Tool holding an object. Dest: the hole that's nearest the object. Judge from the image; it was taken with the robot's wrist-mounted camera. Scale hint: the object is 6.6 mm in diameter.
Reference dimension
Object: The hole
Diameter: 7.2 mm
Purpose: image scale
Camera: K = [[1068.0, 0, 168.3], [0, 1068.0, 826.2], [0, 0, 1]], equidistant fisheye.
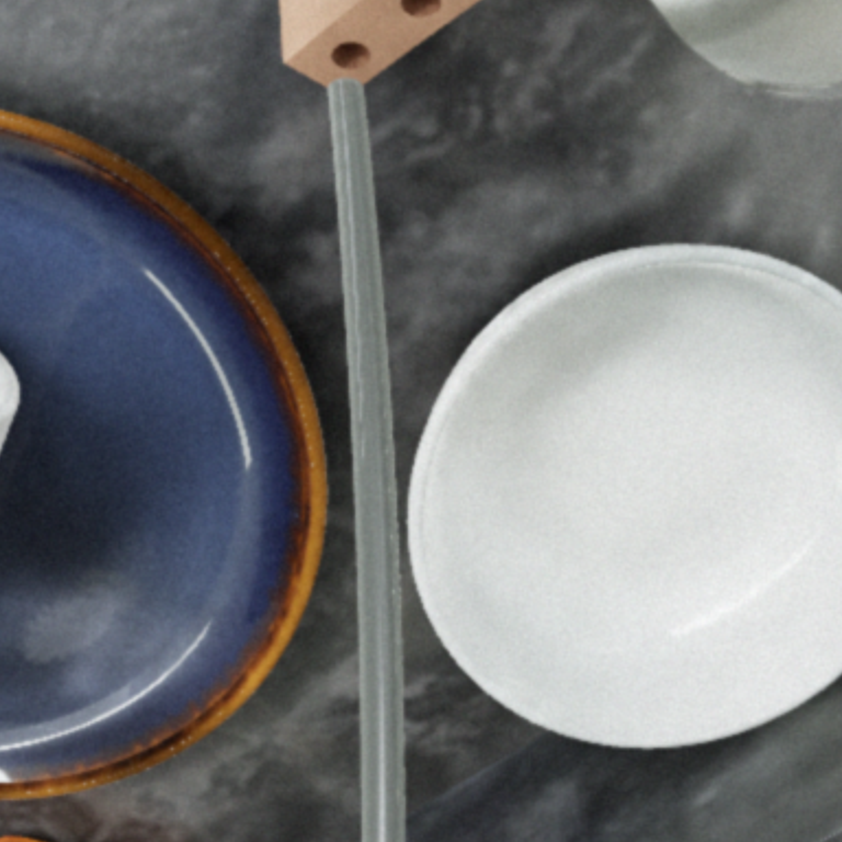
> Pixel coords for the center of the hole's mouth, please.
(351, 55)
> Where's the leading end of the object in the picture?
(345, 88)
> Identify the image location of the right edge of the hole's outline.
(370, 55)
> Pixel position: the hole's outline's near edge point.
(349, 42)
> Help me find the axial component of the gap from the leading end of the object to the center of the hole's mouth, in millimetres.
3.2
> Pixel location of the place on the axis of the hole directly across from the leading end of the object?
(352, 66)
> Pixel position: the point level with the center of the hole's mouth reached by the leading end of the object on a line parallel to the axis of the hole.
(344, 77)
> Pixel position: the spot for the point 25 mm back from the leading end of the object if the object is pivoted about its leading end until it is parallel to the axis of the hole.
(353, 181)
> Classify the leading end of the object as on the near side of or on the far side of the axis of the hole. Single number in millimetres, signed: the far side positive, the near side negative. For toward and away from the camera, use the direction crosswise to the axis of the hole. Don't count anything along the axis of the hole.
5.9
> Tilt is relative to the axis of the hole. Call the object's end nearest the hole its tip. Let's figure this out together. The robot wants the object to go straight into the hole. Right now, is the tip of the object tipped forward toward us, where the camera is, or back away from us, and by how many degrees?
Forward toward us, 6.0 degrees.
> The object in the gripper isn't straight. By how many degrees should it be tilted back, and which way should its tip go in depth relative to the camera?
6.0°, tip away from the camera
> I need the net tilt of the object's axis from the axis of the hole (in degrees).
6.0
